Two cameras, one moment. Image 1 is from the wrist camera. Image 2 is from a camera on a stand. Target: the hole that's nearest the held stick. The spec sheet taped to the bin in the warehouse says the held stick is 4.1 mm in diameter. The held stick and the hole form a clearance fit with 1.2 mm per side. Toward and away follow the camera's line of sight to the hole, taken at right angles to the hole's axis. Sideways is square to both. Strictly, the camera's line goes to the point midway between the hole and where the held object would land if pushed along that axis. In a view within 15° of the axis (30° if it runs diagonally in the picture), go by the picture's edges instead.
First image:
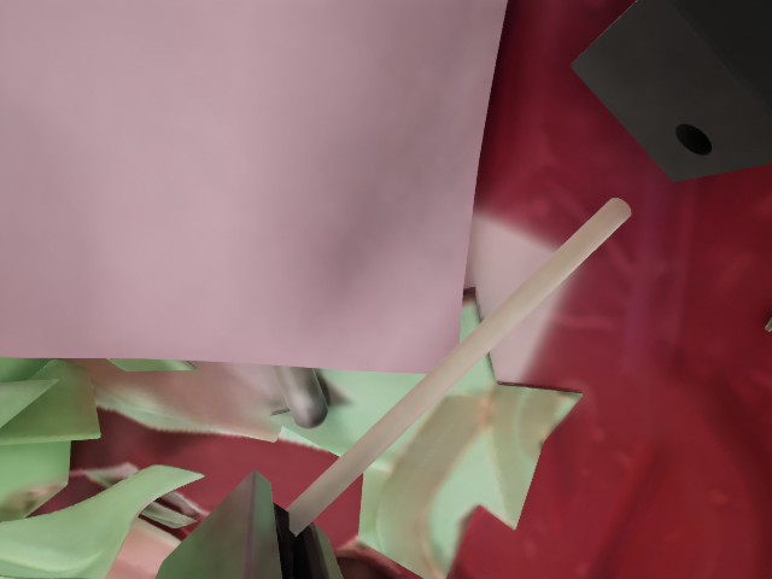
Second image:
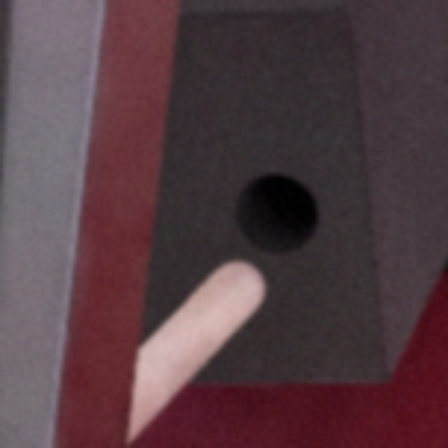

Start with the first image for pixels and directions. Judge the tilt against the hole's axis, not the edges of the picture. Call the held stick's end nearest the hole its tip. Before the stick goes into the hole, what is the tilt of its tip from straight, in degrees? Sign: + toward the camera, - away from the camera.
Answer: -7°
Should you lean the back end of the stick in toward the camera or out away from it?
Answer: away
